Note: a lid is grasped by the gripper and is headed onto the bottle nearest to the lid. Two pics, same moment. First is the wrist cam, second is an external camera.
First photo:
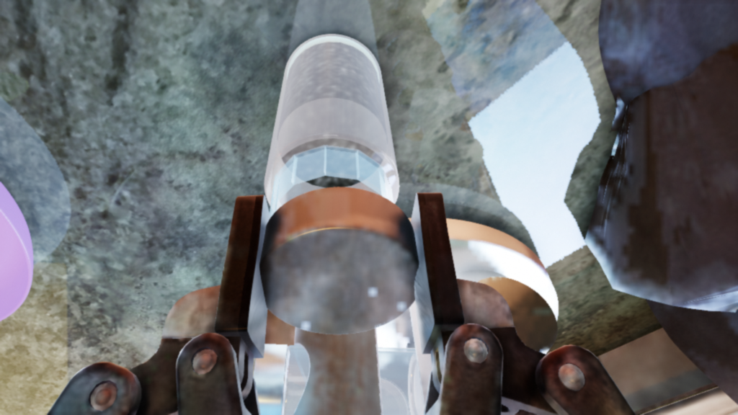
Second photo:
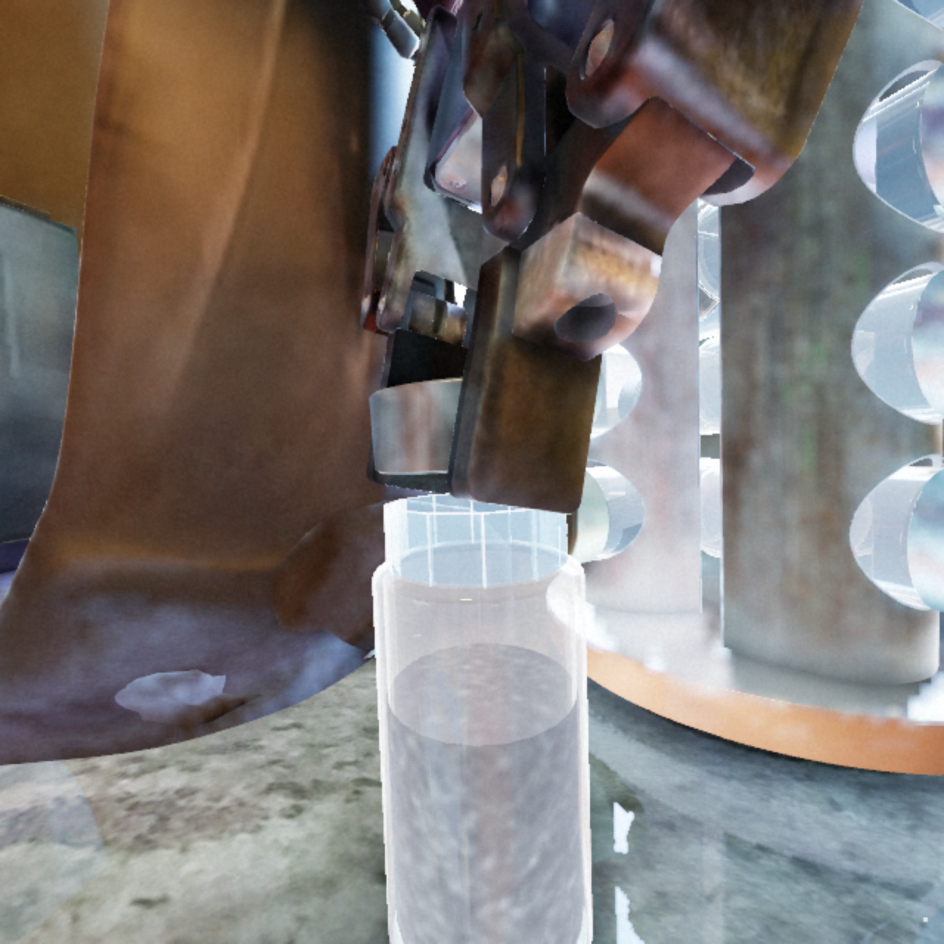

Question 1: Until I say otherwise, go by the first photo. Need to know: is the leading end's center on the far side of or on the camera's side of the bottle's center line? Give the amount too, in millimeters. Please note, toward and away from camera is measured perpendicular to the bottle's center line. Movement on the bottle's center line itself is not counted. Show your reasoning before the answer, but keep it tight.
The first photo: leading end at (339, 245), bottle at (332, 221)
The second photo: leading end at (479, 464), bottle at (475, 500)
Let g be the gap along the axis, d the offset away from the first photo's camera, and s the offset to the right in the first photo
s ≈ 2.1 mm
In the first photo it looks 6.7 mm out along the axis: 0.7 g + 0.72 d - 0.01 s = 6.7
In the second photo it looks 7.5 mm out along the axis: 0.99 g + 0.05 d + 0.1 s = 7.5
Solving: g = 7.2 mm, d = 2.3 mm
Answer: 2.3 mm to the far side

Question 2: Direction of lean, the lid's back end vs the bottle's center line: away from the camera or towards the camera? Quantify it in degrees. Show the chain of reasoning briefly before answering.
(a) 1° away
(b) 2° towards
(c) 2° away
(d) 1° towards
Leading end at (339, 245)
10 mm back along its center line: (339, 271)
If it were straight, that would be at (339, 272)
The difference has a component of 0.9 px towards the camera
At about 2.41 px/mm, that's 0.9 / 2.41 = 0.4 mm
Its back end leans asin(0.4 / 10) = 2° that way, so its leading end points away from the camera
Answer: b

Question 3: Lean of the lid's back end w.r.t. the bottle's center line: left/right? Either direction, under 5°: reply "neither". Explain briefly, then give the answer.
Leading end at (339, 245)
10 mm back along its center line: (339, 271)
If it were straight, that would be at (339, 272)
The difference has a component of 0.0 px right
At about 3.75 px/mm, that's 0.0 / 3.75 = 0.0 mm
Its back end leans asin(0.0 / 10) = 0° that way
Answer: neither
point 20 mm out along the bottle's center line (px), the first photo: (331, 275)
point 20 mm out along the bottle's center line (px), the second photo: (471, 402)
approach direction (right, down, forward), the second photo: [0.04, 1.00, 0.05]
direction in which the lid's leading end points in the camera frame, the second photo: [0.07, 1.00, 0.07]
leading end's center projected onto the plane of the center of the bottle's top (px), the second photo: (480, 499)
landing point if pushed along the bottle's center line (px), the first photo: (339, 227)

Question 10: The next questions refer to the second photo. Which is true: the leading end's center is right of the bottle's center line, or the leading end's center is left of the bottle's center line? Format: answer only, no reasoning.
right
